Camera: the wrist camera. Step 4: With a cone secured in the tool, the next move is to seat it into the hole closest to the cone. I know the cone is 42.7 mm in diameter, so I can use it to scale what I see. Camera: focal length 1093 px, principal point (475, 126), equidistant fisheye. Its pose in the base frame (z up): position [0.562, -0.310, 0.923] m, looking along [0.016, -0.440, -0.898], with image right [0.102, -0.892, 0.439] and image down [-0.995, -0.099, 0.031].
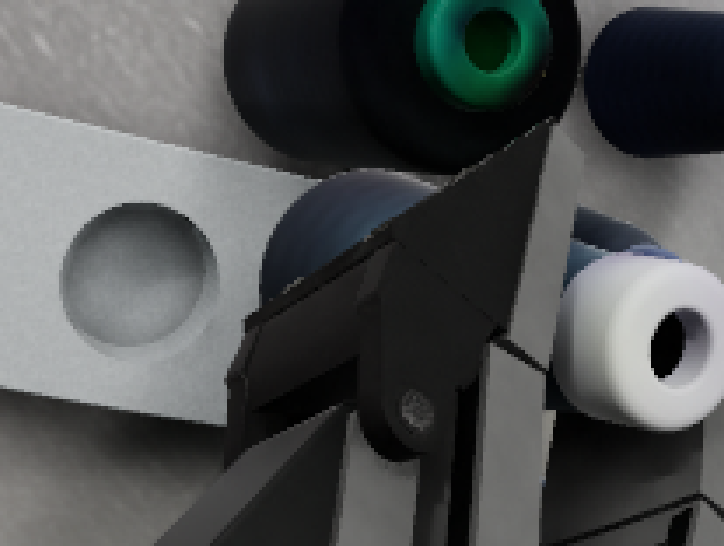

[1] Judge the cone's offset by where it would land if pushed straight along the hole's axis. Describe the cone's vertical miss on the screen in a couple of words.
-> Too far up

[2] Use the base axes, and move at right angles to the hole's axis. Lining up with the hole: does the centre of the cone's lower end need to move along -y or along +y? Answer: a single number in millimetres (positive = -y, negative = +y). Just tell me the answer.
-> -25
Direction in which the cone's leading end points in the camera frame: [-0.48, 0.04, 0.87]
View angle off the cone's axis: 23.7 deg
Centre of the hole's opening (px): (140, 283)
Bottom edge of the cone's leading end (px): (370, 395)

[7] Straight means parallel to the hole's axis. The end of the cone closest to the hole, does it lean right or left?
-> It leans left.

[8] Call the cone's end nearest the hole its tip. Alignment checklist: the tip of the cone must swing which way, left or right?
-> right

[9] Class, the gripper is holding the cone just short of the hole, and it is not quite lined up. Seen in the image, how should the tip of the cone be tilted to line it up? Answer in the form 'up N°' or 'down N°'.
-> up 4.2°

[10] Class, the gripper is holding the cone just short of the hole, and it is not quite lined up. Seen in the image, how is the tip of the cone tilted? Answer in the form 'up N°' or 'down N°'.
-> down 4.2°

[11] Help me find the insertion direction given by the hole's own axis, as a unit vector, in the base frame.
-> [0.00, 0.00, -1.00]

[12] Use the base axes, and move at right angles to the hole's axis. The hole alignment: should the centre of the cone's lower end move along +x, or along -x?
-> -x
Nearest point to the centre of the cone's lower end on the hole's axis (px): (227, 378)
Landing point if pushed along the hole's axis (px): (235, 222)

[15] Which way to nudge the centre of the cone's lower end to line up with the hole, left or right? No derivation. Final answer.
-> Left

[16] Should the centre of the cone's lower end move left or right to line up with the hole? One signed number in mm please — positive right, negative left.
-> -27

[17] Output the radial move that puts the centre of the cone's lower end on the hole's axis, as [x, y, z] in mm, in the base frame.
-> [-18.4, 24.8, 0.0]

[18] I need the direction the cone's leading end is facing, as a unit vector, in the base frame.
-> [-0.08, 0.04, -1.00]
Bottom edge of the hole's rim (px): (144, 362)
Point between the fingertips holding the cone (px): (574, 261)
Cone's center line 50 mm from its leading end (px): (501, 313)
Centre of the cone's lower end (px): (365, 284)
